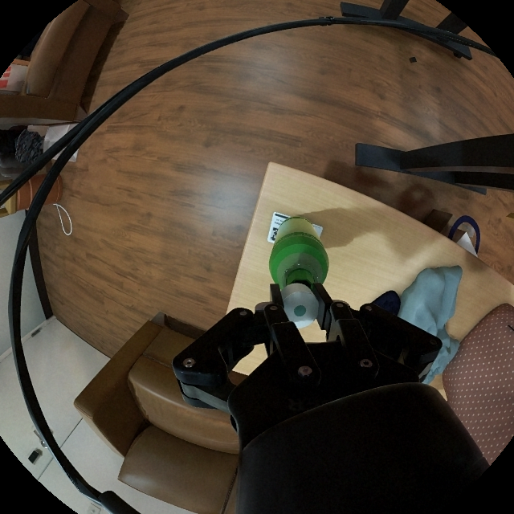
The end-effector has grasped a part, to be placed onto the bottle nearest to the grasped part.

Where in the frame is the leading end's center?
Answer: (295,300)

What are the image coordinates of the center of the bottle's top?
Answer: (300,291)

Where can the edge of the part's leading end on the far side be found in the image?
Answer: (296,316)

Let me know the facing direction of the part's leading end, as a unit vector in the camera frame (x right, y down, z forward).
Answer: [0.00, -0.19, 0.98]

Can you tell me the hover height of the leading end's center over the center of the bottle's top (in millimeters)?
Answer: 6 mm

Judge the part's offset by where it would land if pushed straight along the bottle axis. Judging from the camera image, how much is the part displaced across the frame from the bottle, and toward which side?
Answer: 5 mm toward the left

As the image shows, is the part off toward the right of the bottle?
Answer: No

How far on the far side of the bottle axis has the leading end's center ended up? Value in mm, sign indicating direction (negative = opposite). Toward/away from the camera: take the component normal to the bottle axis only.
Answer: 5

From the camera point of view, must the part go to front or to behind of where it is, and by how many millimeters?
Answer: To front, 5 mm

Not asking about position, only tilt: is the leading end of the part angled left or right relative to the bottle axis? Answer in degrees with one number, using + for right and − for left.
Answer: -10

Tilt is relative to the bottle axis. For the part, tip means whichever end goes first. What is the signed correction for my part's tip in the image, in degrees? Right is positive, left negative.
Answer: 10°

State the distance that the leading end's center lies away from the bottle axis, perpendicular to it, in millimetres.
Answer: 7 mm
